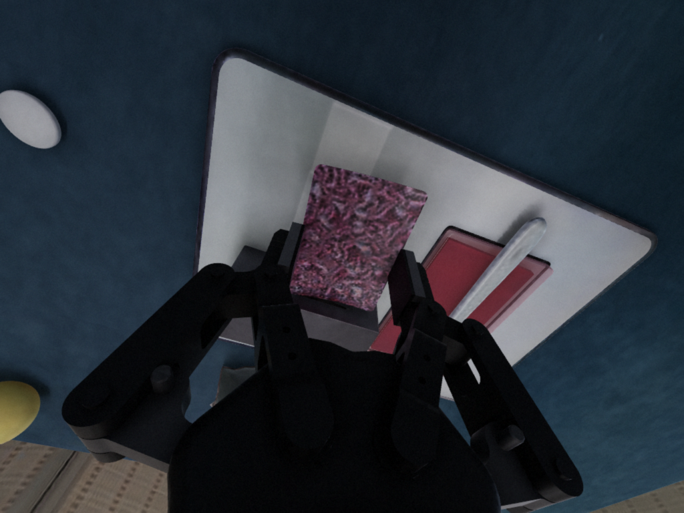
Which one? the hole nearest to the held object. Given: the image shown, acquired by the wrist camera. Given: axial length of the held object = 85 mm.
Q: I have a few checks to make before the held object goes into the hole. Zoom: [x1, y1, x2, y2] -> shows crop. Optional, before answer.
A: [170, 160, 420, 410]
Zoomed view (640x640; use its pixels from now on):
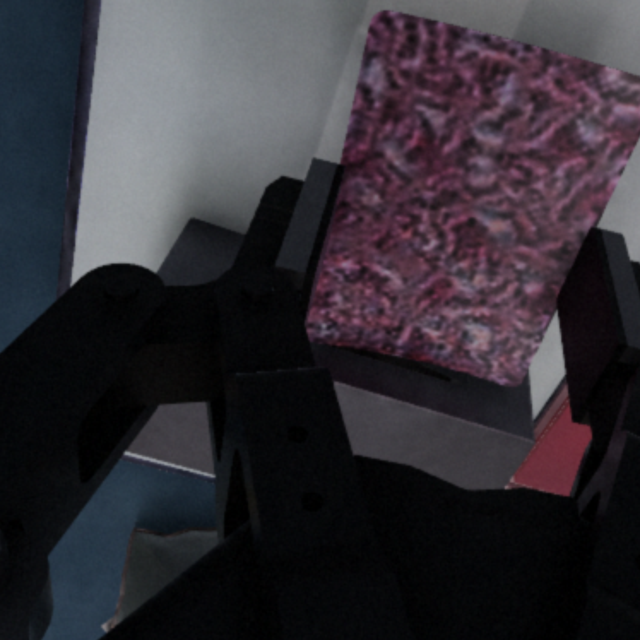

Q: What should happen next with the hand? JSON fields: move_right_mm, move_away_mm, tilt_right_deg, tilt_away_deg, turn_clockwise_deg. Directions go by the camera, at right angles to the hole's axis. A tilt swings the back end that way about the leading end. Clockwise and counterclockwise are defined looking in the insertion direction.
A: {"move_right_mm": -17.3, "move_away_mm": -0.3, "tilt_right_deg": 5, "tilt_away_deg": 3, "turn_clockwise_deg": 0}

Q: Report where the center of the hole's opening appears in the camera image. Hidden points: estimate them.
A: [344, 343]

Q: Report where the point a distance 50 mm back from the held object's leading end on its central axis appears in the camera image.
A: [468, 200]

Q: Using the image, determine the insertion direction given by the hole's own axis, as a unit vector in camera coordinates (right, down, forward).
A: [-0.36, 0.77, 0.54]

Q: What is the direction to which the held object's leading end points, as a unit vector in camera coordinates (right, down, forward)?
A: [-0.26, 0.77, 0.58]

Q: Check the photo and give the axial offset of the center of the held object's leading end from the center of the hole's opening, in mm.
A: 3.3 mm

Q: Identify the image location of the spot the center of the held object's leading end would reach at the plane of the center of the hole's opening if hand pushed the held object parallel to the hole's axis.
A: [408, 371]
